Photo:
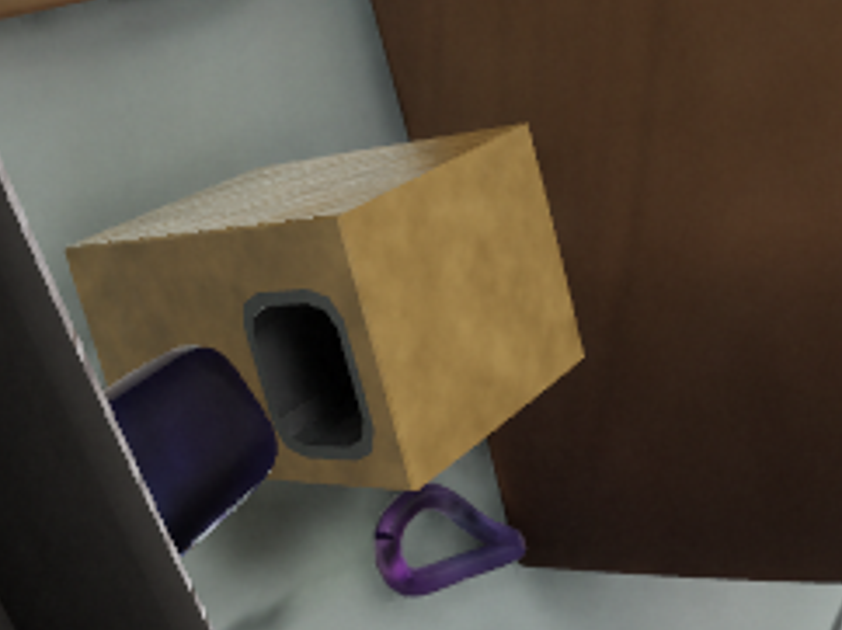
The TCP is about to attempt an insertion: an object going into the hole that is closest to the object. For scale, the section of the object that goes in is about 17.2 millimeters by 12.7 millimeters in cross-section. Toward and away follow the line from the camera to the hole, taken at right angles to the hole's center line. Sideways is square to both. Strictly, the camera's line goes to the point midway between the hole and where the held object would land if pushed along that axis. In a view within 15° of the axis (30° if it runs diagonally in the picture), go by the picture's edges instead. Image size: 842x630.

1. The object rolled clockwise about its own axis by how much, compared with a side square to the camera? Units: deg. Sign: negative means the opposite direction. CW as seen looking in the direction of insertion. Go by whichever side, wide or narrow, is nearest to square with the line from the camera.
9.5
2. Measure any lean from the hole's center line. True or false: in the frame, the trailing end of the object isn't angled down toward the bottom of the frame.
False
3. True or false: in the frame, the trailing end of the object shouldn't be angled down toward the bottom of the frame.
True
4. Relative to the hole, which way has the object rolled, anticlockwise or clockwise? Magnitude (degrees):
anticlockwise, 17.7°
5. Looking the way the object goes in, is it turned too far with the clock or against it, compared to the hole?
Against it
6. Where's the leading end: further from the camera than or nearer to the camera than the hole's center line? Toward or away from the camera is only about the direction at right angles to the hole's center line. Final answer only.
nearer
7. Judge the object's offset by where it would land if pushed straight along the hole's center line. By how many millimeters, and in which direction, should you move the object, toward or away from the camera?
11.5 mm away from the camera
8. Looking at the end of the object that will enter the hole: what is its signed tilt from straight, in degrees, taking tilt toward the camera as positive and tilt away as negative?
-4.0°
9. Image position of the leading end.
[225, 402]
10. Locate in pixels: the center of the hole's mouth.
[307, 376]
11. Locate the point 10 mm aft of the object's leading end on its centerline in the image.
[167, 451]
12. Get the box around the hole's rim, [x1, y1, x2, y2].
[253, 304, 363, 447]
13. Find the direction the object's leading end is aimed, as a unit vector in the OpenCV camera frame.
[0.57, -0.36, 0.74]
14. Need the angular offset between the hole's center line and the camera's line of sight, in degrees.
48.8°
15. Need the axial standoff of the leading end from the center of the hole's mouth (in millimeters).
21.7 mm
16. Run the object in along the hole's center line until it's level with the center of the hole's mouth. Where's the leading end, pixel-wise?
[353, 327]
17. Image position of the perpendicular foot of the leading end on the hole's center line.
[181, 451]
